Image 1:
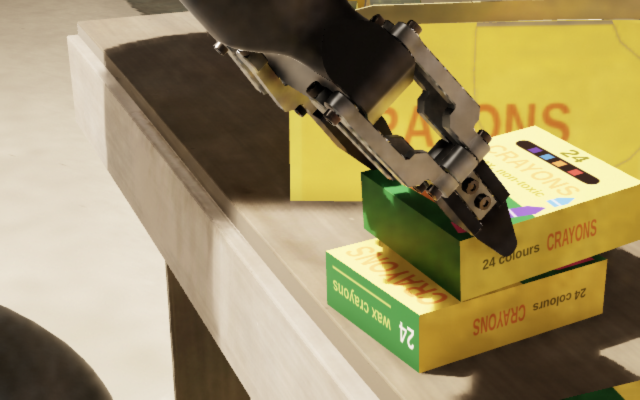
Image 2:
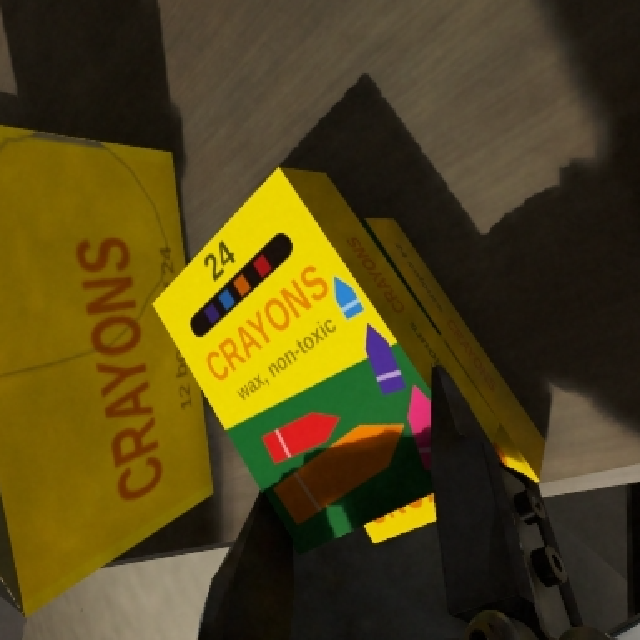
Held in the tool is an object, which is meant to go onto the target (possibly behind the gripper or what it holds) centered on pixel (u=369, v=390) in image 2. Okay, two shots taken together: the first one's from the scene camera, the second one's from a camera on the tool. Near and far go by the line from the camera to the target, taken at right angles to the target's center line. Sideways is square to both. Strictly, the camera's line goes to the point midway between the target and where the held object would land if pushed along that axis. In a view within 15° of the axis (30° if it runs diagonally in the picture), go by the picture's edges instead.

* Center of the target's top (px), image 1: (465, 255)
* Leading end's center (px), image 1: (501, 233)
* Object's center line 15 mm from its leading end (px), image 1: (503, 202)
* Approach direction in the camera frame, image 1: [0.01, 0.93, 0.38]
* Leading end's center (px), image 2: (332, 347)
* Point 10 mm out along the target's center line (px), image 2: (354, 399)
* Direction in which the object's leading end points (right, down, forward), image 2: [0.45, -0.13, 0.89]
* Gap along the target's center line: 5.2 mm
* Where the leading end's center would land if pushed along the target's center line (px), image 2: (340, 343)
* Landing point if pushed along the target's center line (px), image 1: (500, 244)

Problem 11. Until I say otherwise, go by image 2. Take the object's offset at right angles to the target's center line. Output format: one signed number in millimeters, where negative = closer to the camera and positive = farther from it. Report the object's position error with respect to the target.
2.4

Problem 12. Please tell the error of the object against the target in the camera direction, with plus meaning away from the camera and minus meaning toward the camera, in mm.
+2.4 mm

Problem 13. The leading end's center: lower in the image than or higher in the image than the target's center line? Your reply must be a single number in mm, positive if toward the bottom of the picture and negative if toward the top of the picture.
-18.9

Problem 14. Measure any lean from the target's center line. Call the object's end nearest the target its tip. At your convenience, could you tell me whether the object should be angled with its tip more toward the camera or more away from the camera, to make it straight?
Toward

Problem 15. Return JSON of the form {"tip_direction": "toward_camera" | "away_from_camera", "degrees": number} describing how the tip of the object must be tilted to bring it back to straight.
{"tip_direction": "toward_camera", "degrees": 5.2}
